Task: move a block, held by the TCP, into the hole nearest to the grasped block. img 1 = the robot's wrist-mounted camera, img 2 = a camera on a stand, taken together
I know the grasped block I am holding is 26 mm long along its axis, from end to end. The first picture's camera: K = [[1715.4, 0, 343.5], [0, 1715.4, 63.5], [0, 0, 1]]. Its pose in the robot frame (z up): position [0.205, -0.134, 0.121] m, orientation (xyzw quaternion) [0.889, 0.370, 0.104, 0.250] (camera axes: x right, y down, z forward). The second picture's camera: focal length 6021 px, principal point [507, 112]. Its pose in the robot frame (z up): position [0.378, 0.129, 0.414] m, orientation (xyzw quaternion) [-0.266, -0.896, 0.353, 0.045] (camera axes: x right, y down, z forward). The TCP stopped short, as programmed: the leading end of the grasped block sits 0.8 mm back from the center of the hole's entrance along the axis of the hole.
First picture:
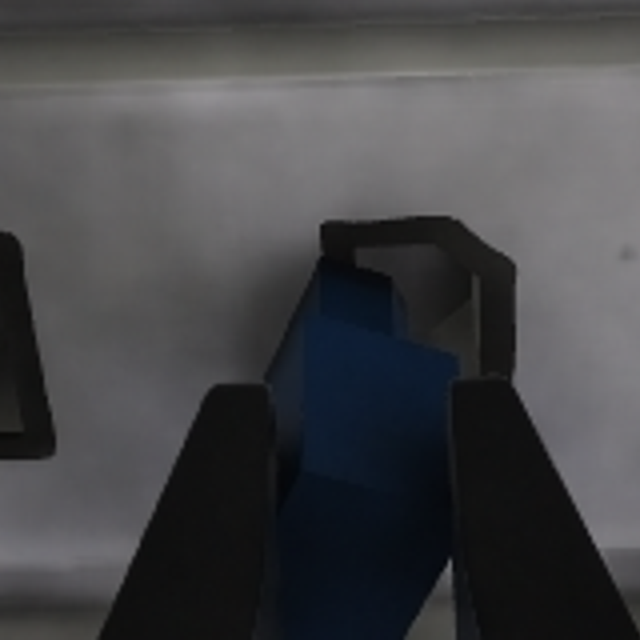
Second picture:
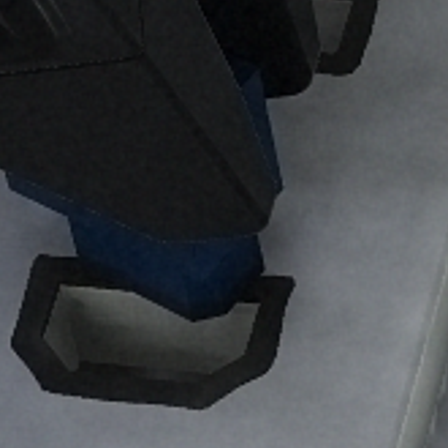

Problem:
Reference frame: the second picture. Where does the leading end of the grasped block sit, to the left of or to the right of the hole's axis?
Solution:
right
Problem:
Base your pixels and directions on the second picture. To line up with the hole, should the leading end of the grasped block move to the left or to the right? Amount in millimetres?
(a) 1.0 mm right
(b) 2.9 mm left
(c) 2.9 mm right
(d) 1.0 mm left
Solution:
b
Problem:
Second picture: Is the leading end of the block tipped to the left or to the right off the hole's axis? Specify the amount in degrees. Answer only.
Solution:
0.0°
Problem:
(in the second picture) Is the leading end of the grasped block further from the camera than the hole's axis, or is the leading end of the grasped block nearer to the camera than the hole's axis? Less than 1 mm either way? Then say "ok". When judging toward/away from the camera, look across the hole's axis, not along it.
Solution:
further
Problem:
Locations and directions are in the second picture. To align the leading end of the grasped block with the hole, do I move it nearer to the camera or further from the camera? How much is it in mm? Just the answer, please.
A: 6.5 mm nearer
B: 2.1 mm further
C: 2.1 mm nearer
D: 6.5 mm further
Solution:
A
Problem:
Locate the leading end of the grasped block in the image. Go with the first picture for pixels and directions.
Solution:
[331, 346]
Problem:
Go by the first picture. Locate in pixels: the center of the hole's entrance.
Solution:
[418, 336]
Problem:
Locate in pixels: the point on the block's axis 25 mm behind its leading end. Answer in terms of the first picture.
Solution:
[331, 589]
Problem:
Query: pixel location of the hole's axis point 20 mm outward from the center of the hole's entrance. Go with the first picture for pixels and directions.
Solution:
[429, 522]
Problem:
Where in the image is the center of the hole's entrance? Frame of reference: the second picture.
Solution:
[145, 331]
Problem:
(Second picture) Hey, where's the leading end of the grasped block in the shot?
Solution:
[163, 262]
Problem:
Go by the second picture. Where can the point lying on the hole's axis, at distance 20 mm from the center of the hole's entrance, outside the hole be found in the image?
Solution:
[109, 181]
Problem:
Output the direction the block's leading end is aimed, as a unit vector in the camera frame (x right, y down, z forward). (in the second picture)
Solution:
[0.11, 0.65, 0.75]
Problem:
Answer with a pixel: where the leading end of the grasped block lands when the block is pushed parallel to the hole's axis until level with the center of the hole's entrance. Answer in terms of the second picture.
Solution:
[164, 268]
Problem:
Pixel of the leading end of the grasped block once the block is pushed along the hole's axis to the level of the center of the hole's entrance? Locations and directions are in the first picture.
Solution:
[331, 339]
